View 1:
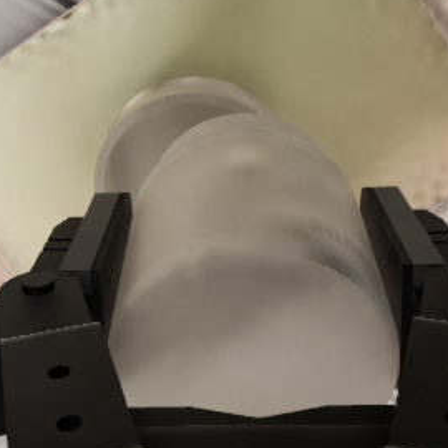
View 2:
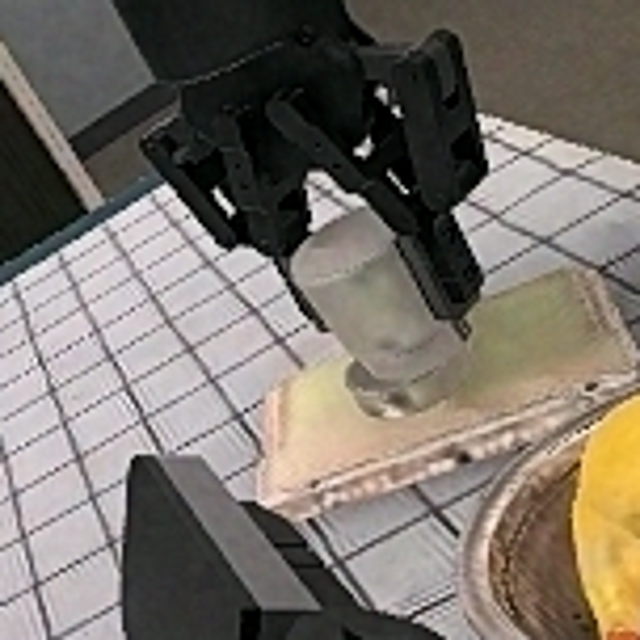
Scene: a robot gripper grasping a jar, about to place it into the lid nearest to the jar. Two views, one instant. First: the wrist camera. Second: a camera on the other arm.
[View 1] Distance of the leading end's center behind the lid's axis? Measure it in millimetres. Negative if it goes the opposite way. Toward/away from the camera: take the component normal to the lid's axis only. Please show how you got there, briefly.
View 1: leading end at (244, 197), lid at (194, 188)
View 2: leading end at (418, 344), lid at (400, 357)
Let g be the gap along the axis, d the offset away from view 1's camera, and s the offset to the right in view 1
s ≈ 11.3 mm
In view 1 it looks 1.1 mm out along the axis: 0.44 g + 0.9 d - 0.07 s = 1.1
In view 2 it looks 1.4 mm out along the axis: 0.89 g - 0.32 d - 0.33 s = 1.4
Solving: g = 5.5 mm, d = -0.6 mm
Answer: -0.6
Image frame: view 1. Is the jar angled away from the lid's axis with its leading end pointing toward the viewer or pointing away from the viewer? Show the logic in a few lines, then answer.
If it were straight, the jar would be seen about 27° from end-on
It's seen about 31° from end-on
Its tail end leans 31 - 27 = 4° away from the viewer, so its leading end points toward the viewer
Answer: Toward
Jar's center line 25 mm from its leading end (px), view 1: (247, 264)
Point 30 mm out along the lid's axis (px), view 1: (189, 256)
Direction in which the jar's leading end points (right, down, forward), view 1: [0.02, -0.38, 0.92]
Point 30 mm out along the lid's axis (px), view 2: (362, 297)
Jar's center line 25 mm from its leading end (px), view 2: (384, 296)
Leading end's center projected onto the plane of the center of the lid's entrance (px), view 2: (425, 355)
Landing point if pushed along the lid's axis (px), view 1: (243, 186)
